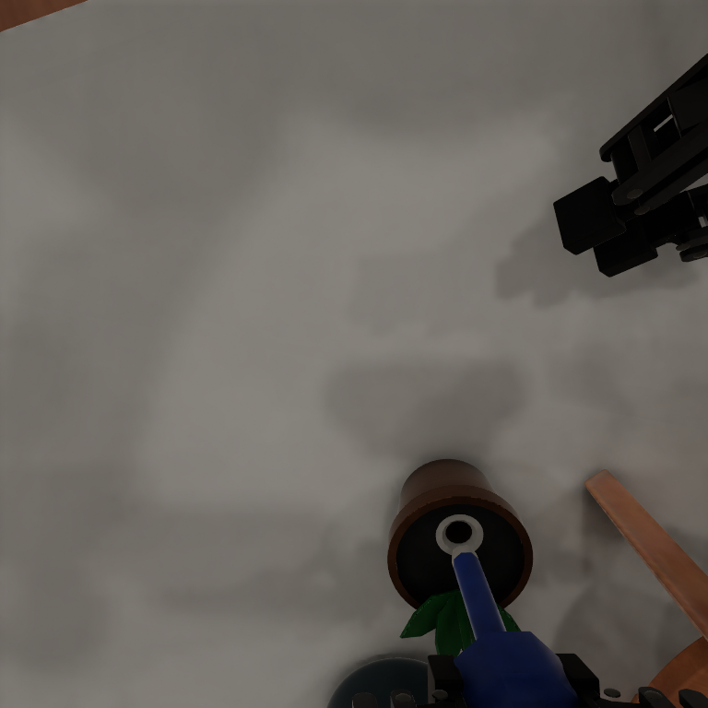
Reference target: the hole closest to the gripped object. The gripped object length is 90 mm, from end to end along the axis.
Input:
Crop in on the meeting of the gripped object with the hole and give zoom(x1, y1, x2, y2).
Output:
zoom(320, 470, 510, 660)
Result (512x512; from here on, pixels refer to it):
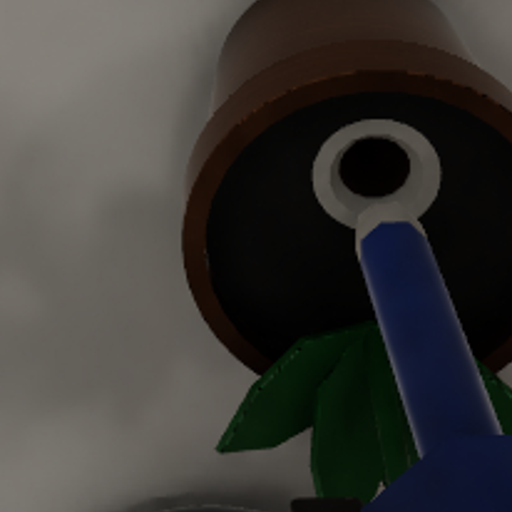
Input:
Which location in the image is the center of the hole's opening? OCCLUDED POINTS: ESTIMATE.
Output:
[376, 176]
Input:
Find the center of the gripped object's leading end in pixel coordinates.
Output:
[384, 225]
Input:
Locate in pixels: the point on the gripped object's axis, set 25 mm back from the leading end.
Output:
[420, 327]
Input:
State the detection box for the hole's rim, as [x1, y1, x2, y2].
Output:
[332, 137, 420, 214]
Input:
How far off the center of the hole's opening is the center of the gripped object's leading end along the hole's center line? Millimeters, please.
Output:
24.2 mm
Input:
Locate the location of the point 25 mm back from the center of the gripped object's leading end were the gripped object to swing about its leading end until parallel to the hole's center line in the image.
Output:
[410, 332]
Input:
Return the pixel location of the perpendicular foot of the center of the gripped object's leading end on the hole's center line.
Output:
[397, 264]
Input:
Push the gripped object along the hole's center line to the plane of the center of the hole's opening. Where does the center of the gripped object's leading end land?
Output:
[364, 140]
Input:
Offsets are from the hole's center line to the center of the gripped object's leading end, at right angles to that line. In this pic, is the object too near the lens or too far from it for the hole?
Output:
Too near
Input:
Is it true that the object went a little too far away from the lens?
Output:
No
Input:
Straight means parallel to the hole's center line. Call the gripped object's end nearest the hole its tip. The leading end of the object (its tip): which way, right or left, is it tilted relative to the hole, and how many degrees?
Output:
Left, 4°
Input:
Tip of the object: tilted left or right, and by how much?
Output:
Left by 4°
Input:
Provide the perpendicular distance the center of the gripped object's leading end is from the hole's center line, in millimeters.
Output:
7.3
